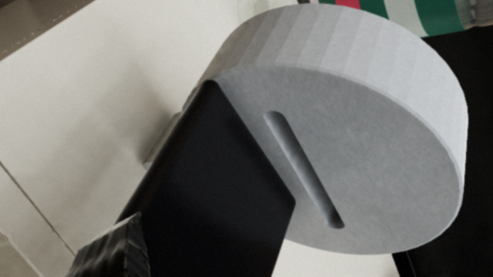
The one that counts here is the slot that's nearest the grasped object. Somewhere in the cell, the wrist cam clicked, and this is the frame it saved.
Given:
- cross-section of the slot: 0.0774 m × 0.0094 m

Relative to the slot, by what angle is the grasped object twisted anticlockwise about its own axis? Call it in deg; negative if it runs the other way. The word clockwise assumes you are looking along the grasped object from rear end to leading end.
2.0

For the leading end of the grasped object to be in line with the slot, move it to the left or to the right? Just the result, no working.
Right

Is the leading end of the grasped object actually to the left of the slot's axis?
Yes

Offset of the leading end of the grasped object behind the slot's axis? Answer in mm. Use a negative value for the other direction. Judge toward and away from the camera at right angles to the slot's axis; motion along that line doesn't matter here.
-9.4

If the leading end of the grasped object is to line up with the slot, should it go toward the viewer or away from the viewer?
Away

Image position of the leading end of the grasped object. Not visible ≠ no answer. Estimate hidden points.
(254,144)

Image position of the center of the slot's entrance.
(307,175)

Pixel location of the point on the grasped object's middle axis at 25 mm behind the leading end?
(233,191)

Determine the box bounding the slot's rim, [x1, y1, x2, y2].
[260, 109, 347, 229]

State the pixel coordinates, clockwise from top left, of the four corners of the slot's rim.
(260,112), (281,109), (347,229), (328,228)

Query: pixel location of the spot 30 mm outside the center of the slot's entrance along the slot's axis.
(287,235)

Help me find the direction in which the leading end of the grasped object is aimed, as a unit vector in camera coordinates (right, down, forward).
[0.33, -0.68, 0.65]

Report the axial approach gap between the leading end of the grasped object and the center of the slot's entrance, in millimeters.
2.2

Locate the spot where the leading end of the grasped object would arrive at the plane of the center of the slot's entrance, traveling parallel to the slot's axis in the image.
(256,140)

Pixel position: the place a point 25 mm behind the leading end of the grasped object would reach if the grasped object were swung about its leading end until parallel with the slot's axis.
(232,191)

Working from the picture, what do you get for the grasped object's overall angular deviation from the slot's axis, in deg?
0.7
